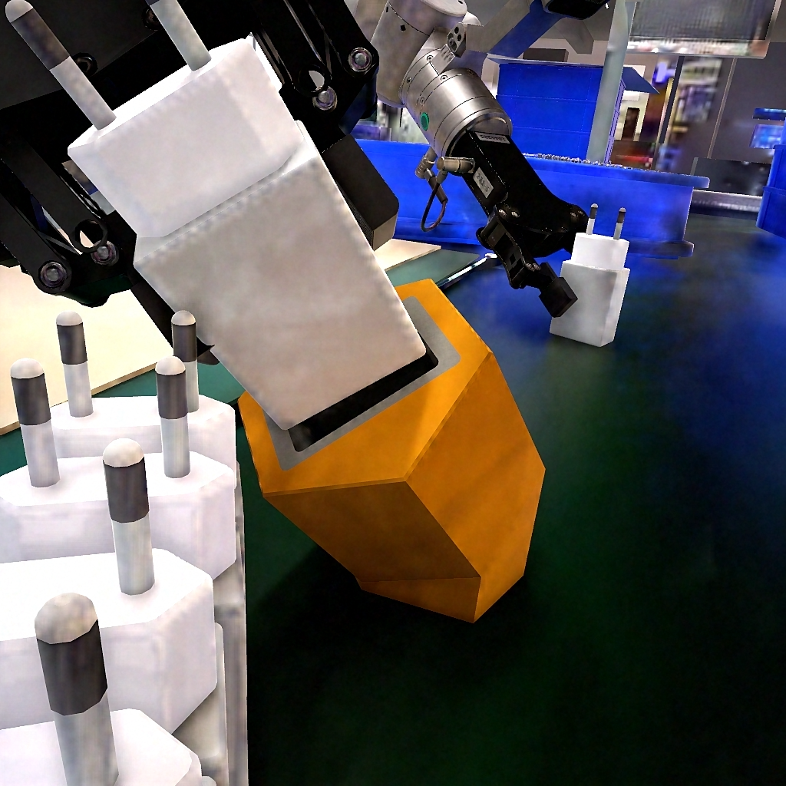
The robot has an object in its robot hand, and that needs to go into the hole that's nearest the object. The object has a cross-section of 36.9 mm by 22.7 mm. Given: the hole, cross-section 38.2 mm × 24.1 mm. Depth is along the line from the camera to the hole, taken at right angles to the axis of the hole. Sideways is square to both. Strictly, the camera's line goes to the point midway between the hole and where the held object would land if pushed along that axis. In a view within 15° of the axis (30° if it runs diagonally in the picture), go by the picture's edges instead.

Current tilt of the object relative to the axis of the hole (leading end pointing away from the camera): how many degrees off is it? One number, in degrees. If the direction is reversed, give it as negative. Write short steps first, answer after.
If it were straight, the object would be seen about 51° from end-on
It's seen about 53° from end-on
Its back end leans 53 - 51 = 2° farther from the camera, so its leading end points closer to the camera
Final answer: -2

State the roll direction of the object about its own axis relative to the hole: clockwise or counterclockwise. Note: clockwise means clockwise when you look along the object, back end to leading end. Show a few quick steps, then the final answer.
Across its leading end, its midline runs from (277, 401) to (414, 326)
Matched to the hole, that would run from (278, 406) to (412, 322)
So it's rolled about 5° clockwise
Final answer: clockwise

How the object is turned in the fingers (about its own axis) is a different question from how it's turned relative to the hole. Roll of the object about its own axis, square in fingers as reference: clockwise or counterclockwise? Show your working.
Across its leading end, its midline runs from (277, 401) to (414, 326)
Square in the fingers, that would run from (280, 410) to (408, 318)
So it's rolled about 11° clockwise
Final answer: clockwise

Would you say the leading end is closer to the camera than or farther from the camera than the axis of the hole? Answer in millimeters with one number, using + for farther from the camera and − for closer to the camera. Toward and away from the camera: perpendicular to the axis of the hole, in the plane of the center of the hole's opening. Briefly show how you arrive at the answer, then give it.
Leading end at (345, 364), hole at (352, 377)
Gap along the axis ≈ 4.2 mm
Pushed straight in, it lands at (353, 375)
Its miss has a component of 1.3 px farther from the camera
Scale that way ≈ 2.75 px/mm
Offset = 1.3 / 2.75 = 0.5 mm
Final answer: 0.5

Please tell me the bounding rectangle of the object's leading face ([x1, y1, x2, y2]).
[272, 301, 429, 434]

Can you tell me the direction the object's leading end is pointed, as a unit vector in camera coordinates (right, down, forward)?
[0.41, 0.62, 0.67]

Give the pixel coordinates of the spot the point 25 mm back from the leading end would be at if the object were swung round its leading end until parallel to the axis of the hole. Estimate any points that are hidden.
(289, 288)
